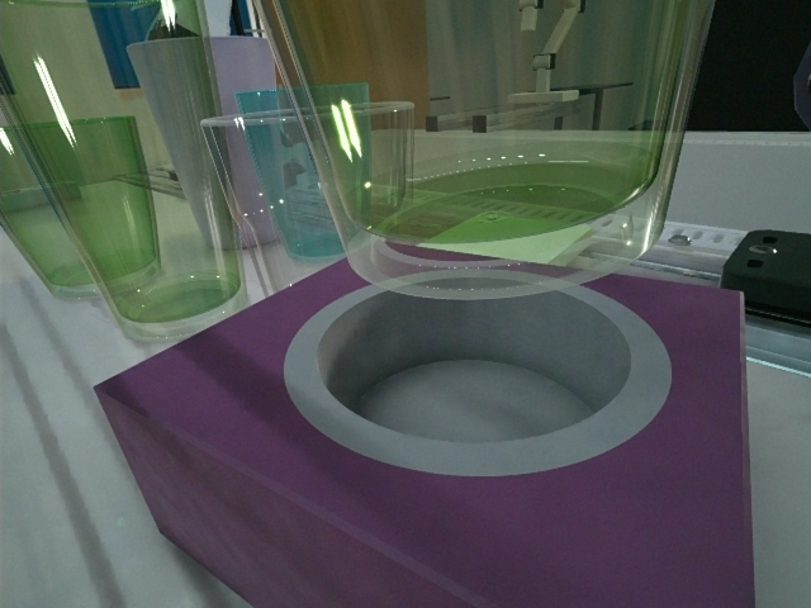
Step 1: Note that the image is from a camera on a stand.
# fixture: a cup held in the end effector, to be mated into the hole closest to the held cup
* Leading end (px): [493, 233]
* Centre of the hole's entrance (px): [466, 335]
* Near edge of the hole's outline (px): [460, 442]
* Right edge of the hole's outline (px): [625, 337]
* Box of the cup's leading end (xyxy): [349, 191, 661, 303]
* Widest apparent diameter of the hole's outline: 314 px
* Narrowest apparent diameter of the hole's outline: 164 px
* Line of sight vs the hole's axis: 60°
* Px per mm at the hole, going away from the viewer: 2.3
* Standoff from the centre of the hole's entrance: 23 mm
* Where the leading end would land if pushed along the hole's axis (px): [492, 331]
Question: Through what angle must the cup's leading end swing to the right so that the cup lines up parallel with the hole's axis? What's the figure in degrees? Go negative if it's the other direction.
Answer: -5
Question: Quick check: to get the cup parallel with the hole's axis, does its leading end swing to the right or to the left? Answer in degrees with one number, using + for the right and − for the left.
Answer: -5
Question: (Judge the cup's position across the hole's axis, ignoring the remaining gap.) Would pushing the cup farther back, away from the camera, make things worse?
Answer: Yes
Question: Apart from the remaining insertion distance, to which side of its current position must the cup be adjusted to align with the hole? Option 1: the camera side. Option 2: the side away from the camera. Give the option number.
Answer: 1
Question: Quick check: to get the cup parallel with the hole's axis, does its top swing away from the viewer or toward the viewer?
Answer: Away
